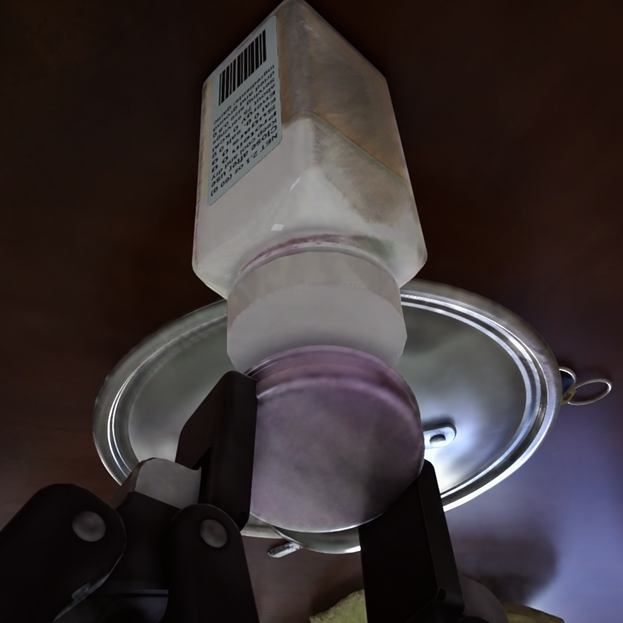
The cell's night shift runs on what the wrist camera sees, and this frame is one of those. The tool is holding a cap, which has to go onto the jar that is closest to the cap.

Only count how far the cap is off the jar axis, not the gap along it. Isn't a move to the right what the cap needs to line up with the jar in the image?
Yes

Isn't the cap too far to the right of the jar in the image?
No

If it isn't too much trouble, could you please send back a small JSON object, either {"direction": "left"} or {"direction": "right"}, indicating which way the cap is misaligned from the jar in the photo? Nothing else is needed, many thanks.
{"direction": "left"}

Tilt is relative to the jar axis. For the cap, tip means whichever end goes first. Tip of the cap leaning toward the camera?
No

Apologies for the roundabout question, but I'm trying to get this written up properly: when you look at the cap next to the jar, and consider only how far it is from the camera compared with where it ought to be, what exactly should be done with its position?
Move it closer to the camera

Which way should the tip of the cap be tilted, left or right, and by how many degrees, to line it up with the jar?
Right, 2.1 degrees

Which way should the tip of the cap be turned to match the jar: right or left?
Right
